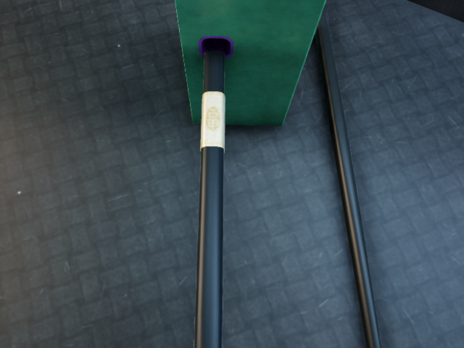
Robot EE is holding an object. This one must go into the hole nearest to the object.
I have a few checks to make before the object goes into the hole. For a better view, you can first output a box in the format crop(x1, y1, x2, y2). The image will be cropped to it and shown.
crop(160, 30, 290, 160)
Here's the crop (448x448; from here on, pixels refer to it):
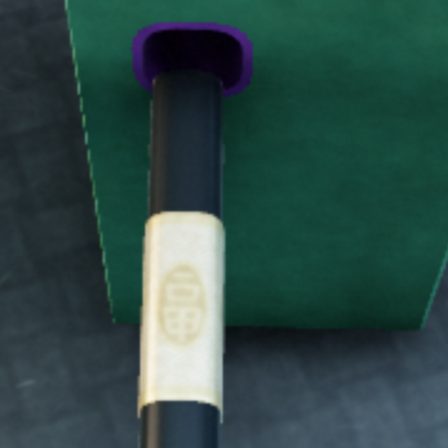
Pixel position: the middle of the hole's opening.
(192, 61)
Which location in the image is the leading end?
(187, 88)
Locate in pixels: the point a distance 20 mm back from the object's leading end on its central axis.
(184, 257)
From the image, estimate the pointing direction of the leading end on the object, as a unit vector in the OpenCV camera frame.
[0.00, -0.93, 0.37]
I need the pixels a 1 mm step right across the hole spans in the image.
10.1
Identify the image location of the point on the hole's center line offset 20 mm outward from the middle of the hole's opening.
(186, 238)
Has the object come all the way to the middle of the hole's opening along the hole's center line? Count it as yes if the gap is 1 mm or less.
yes
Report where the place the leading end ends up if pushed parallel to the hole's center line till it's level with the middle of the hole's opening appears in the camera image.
(188, 81)
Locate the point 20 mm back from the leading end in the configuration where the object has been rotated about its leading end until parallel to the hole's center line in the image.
(182, 263)
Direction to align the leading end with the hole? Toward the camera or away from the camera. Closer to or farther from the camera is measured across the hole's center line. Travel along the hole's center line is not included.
toward
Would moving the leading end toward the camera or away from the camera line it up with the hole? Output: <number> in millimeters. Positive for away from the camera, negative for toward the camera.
-3.3
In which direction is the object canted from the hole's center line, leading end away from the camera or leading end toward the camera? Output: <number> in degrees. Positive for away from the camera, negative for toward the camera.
3
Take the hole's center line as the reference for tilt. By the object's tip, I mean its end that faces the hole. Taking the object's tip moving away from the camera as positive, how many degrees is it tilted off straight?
3°
